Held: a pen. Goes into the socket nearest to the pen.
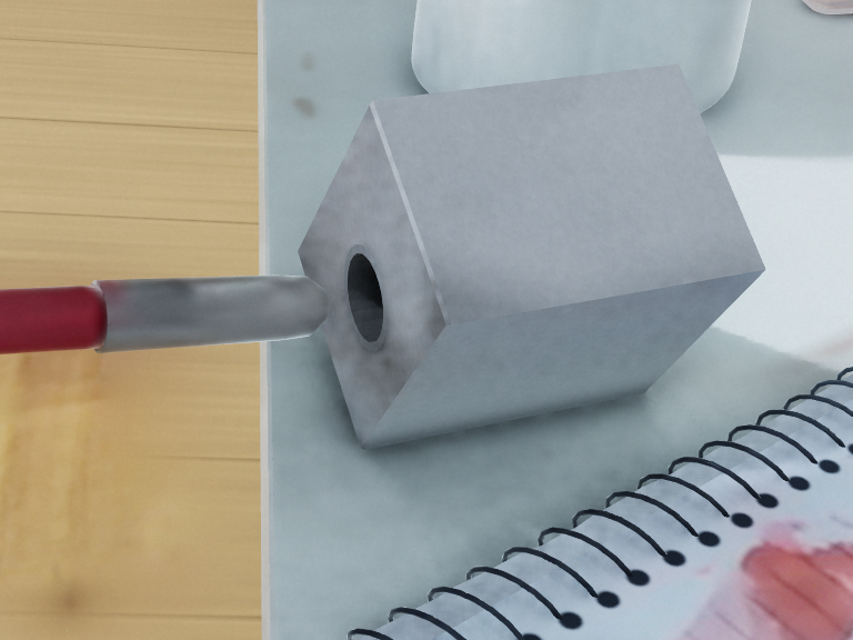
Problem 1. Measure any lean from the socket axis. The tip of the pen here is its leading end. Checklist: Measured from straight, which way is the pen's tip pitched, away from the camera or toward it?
The tip is pitched 5° away from the camera.
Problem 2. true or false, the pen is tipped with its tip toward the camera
false
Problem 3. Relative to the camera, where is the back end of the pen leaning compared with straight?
Toward the camera
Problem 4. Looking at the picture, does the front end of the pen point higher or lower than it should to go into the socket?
lower
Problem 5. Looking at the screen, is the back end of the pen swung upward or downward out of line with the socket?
upward
